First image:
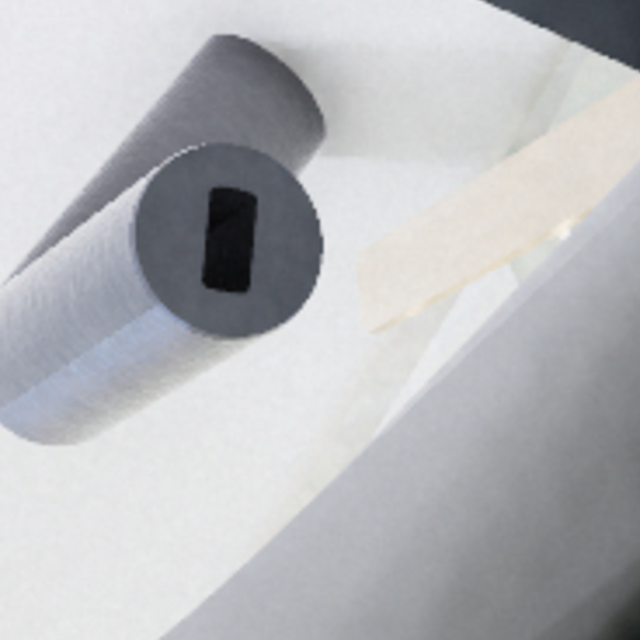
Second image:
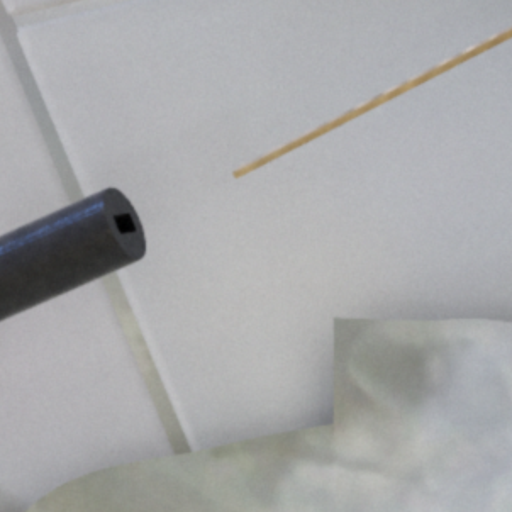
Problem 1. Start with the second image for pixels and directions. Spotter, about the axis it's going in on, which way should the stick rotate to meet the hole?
Clockwise
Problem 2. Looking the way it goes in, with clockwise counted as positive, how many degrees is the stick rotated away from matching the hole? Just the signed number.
-12.5
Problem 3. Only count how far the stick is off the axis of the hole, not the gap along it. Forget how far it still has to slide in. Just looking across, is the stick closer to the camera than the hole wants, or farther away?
closer
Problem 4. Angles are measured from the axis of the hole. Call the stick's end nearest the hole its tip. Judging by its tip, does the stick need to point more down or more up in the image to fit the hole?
up
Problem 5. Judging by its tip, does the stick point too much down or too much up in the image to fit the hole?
down
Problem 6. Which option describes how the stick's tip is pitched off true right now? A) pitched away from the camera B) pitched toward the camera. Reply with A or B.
A
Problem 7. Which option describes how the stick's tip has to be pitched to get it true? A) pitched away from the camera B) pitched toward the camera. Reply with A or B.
B
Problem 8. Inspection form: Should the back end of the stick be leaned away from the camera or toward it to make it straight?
The back end should be leaned 1.7° away from the camera.
